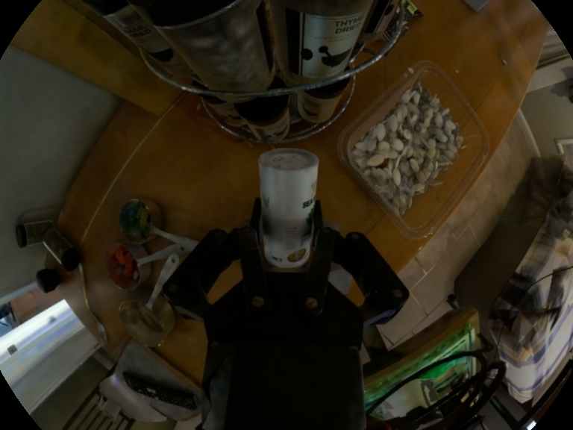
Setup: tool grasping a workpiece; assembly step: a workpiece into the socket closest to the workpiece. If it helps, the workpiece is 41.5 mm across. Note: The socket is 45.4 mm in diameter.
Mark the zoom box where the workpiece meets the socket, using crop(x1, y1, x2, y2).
crop(210, 130, 410, 330)
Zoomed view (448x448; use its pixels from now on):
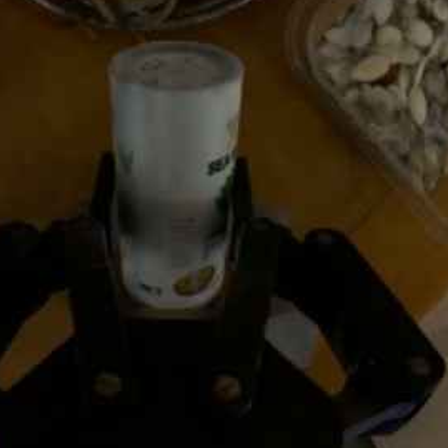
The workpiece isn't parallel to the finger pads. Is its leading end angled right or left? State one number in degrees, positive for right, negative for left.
0
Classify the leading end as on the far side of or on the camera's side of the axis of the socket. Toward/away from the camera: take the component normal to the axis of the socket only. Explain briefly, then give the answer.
Leading end at (173, 275), socket at (174, 270)
Gap along the axis ≈ 1.6 mm
Pushed straight in, it lands at (173, 278)
Its miss has a component of 8.3 px towards the camera
Scale that way ≈ 1.6 px/mm
Offset = 8.3 / 1.6 = 5.2 mm
Final answer: Camera's side
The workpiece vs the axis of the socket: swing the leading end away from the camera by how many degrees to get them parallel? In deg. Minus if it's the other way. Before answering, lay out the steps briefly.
If it were straight, the workpiece would be seen about 48° from end-on
It's seen about 44° from end-on
Its back end leans 48 - 44 = 4° towards the camera, so its leading end points away from the camera
Final answer: -4
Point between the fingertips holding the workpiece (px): (174, 174)
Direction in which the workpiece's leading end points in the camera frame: [-0.01, 0.81, 0.59]
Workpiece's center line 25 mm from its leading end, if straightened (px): (173, 225)
